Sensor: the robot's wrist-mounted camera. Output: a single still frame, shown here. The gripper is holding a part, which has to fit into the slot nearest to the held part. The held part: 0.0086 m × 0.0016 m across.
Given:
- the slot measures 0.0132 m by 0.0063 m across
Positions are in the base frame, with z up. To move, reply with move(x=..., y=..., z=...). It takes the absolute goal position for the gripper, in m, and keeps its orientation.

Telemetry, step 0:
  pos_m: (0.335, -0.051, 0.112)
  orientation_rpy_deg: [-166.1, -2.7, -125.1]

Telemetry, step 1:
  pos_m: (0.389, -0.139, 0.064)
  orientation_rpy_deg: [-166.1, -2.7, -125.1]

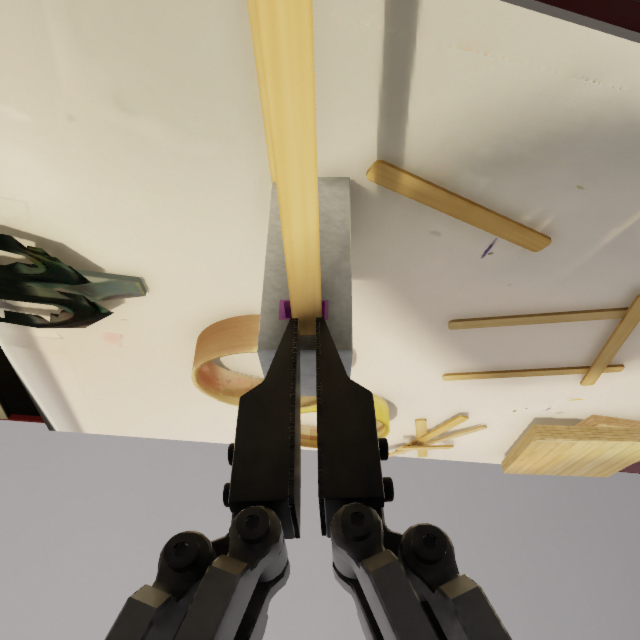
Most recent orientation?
[-166.1, -2.7, -125.1]

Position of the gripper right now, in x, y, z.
(0.389, -0.139, 0.064)
